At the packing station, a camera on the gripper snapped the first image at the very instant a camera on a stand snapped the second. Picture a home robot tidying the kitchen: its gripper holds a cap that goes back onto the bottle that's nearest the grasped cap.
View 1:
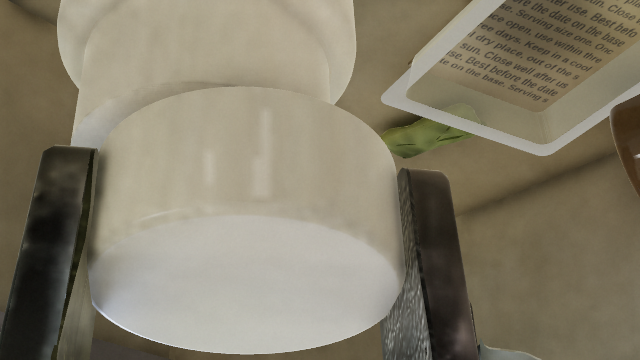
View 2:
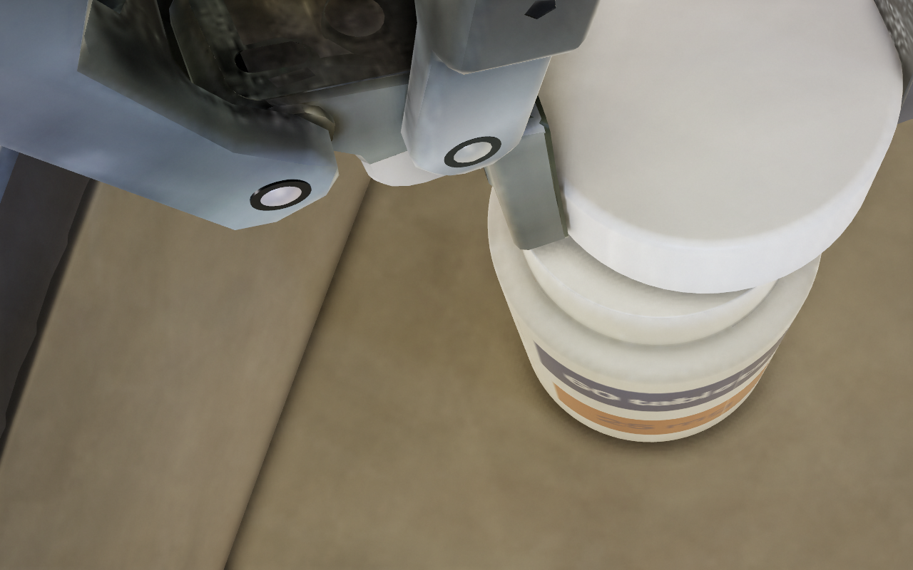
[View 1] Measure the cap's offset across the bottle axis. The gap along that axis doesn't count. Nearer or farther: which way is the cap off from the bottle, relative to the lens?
Nearer
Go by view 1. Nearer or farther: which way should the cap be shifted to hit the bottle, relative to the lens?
Farther
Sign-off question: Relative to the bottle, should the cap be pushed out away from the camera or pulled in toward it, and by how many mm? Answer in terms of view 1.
Out away from the camera, 2.0 mm
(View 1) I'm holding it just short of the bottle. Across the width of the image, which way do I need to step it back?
To the left.
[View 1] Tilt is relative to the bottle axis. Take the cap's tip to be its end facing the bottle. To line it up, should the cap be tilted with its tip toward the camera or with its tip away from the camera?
Tilt it 2° with its tip toward the camera.
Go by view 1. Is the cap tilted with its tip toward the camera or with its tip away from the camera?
It's tilted 2° with its tip away from the camera.
